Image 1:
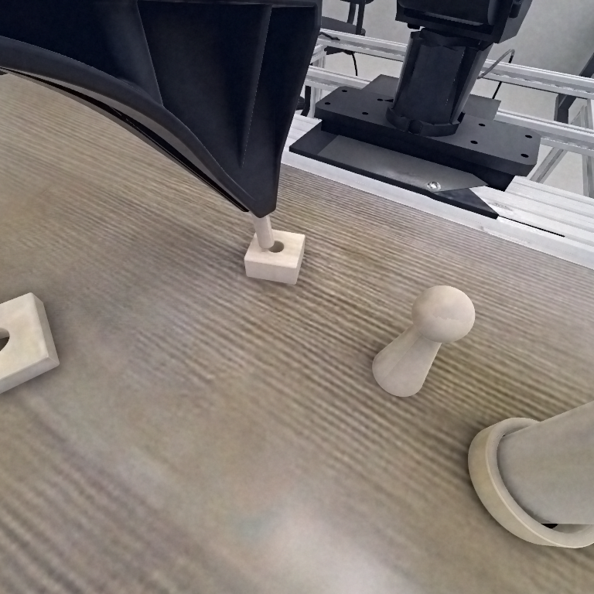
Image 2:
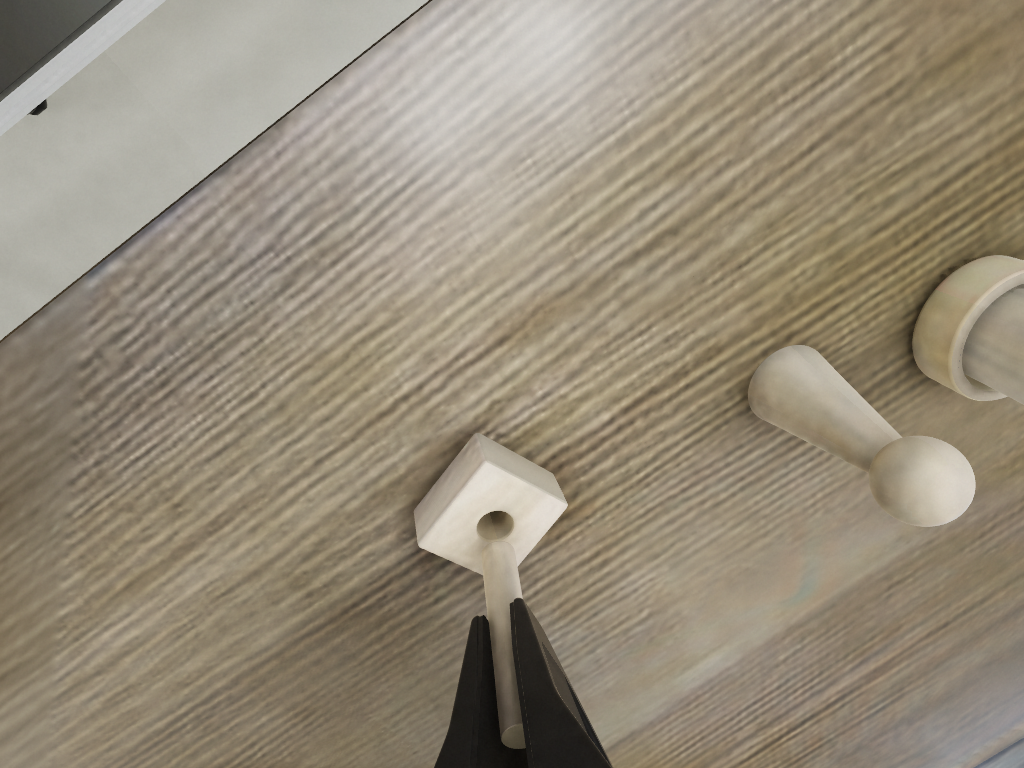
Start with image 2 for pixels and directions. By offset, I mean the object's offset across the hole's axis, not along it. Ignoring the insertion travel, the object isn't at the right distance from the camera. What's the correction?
Bring it closer to the camera.

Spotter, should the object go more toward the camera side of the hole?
Yes

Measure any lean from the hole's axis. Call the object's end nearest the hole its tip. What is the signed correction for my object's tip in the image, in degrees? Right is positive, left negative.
-6°

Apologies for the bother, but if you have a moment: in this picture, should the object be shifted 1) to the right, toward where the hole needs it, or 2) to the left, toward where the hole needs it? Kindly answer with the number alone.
1

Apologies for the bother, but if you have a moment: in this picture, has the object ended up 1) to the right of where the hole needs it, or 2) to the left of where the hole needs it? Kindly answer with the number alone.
2

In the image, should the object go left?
No

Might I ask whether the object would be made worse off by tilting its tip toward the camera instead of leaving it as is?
Yes
